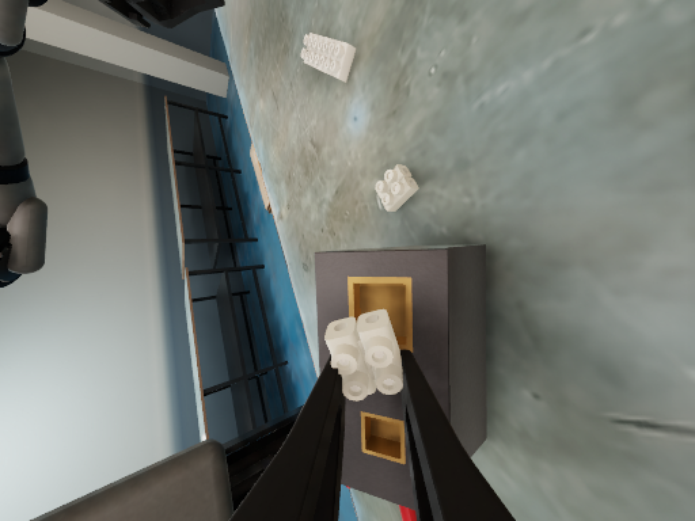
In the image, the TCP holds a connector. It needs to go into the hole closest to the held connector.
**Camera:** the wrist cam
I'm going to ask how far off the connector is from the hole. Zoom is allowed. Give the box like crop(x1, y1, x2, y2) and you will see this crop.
crop(270, 240, 460, 430)
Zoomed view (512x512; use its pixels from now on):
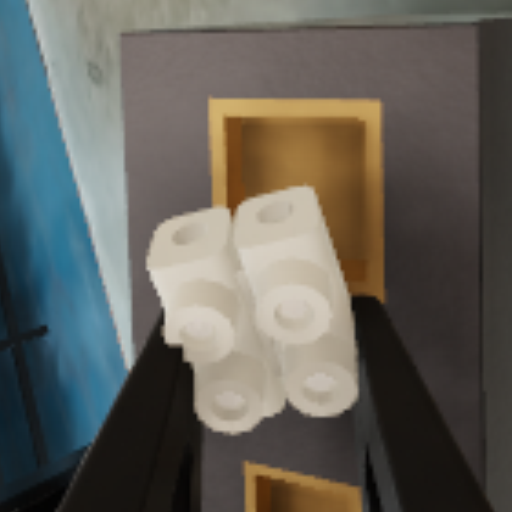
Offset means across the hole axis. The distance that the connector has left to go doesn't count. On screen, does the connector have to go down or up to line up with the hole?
Up
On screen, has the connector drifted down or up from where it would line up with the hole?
Down
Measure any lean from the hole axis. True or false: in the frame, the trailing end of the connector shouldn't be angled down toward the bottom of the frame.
True
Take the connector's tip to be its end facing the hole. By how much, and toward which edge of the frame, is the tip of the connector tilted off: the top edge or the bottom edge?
14° toward the top edge
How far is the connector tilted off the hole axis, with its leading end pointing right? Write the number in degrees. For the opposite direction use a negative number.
-15
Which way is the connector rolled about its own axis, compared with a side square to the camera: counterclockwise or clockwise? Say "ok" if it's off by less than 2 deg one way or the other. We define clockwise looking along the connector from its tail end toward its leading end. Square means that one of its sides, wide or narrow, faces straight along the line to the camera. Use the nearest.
counterclockwise
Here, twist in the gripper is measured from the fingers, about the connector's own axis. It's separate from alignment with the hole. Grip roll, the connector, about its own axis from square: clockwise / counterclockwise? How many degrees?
counterclockwise, 15 deg
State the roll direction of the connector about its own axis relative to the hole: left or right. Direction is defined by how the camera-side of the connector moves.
left
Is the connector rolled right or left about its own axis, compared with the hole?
left
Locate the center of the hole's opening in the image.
[293, 196]
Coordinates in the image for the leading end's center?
[262, 278]
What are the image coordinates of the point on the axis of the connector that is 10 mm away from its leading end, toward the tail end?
[261, 333]
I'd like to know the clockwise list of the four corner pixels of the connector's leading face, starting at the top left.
[159, 221], [312, 182], [361, 333], [217, 362]
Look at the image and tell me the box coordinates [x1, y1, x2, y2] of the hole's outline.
[223, 115, 367, 283]
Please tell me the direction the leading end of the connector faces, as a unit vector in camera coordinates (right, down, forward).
[0.09, -0.31, 0.94]
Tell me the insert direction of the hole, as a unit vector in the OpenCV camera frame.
[0.36, -0.07, 0.93]
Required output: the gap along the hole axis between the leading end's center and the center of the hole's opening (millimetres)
16 mm
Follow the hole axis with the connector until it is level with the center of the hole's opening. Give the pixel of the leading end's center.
[291, 237]
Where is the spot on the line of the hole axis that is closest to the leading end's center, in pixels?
[264, 230]
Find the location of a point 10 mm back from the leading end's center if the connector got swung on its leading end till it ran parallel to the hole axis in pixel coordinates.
[238, 311]
